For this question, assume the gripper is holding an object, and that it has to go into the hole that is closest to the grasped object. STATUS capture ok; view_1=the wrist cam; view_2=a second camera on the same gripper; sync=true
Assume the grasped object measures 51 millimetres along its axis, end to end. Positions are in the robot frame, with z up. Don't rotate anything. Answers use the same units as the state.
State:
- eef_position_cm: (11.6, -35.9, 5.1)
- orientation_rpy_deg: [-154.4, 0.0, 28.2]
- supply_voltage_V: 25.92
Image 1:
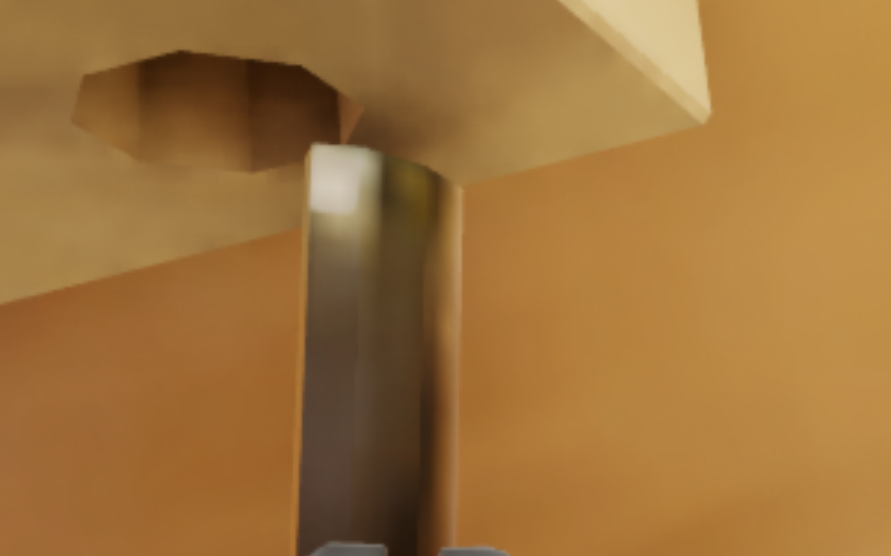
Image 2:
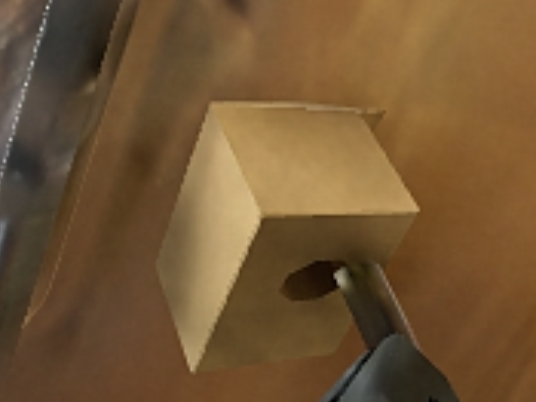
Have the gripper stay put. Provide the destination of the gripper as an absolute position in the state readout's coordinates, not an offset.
(11.6, -35.9, 5.1)
